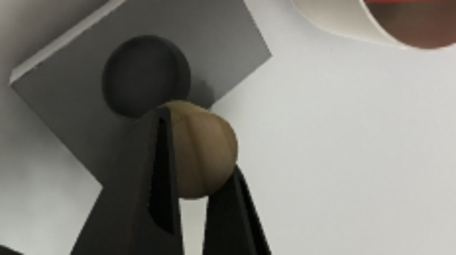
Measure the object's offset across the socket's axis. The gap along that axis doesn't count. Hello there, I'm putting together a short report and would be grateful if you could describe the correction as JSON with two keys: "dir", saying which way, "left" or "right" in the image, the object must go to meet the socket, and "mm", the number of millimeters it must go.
{"dir": "left", "mm": 10}
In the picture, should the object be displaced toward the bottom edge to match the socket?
No
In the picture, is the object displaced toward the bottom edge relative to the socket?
Yes
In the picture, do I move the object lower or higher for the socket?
Move it higher in the picture.
